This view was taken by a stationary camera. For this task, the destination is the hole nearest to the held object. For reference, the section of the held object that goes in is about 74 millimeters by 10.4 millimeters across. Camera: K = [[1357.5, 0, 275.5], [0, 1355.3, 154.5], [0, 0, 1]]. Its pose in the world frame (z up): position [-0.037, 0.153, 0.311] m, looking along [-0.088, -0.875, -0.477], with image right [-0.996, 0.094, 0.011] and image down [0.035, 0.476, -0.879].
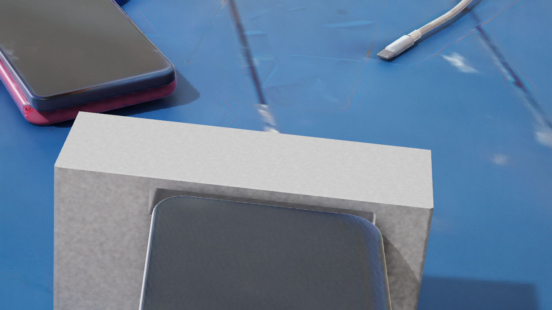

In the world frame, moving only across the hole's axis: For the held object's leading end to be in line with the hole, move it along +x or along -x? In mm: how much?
1.8 mm +x
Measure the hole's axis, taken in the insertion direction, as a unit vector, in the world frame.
[-0.17, -0.99, 0.00]
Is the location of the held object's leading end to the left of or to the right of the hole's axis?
Right
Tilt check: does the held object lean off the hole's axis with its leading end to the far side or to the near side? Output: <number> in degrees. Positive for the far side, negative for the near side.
-1
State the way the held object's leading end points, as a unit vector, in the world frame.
[-0.09, -1.00, 0.04]
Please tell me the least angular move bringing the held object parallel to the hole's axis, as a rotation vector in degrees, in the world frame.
[2, 0, -5]
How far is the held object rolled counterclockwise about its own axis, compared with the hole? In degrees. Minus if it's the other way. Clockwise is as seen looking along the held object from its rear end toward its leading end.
-3
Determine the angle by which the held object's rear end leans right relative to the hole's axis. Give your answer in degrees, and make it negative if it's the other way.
5
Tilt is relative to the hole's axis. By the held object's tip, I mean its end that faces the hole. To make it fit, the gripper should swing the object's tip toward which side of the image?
Right
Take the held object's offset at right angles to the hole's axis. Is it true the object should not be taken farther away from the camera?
No
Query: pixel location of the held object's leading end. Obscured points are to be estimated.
[266, 216]
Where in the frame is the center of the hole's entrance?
[261, 214]
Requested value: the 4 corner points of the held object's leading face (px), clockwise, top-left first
[172, 192], [363, 214], [358, 240], [169, 218]
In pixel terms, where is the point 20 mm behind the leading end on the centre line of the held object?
[266, 251]
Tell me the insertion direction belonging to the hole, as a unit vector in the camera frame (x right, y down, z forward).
[0.08, -0.47, 0.88]
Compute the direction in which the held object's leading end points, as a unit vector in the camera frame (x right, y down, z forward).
[0.00, -0.51, 0.86]
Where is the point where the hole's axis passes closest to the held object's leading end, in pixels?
[260, 218]
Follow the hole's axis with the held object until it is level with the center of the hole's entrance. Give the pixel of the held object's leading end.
[267, 212]
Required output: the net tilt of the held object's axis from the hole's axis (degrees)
5
